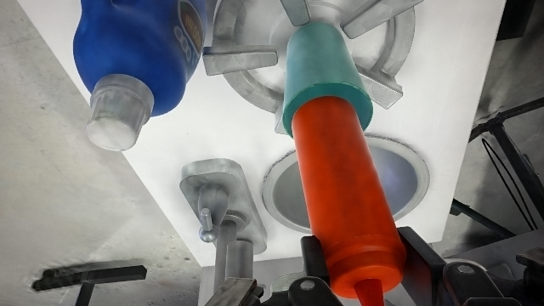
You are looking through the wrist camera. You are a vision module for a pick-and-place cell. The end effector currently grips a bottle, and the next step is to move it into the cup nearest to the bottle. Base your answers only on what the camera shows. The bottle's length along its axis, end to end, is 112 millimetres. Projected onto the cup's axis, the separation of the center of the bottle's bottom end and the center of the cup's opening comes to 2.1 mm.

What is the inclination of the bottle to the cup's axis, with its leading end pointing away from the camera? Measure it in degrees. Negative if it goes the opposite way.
1

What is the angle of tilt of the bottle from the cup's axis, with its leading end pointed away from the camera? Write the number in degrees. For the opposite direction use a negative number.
1
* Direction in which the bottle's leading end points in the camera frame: [-0.09, -0.72, 0.69]
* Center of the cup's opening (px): (327, 117)

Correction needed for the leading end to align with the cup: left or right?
Right
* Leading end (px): (323, 120)
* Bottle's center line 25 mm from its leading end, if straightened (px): (328, 155)
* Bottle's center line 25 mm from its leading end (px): (332, 154)
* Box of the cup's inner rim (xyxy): [284, 83, 371, 146]

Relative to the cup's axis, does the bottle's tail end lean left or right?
Right

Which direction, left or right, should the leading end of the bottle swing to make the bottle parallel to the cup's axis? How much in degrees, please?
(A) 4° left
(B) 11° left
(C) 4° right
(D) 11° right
C
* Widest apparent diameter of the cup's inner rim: 87 px
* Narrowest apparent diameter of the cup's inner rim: 62 px
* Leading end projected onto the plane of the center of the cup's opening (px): (323, 118)
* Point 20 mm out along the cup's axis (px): (332, 144)
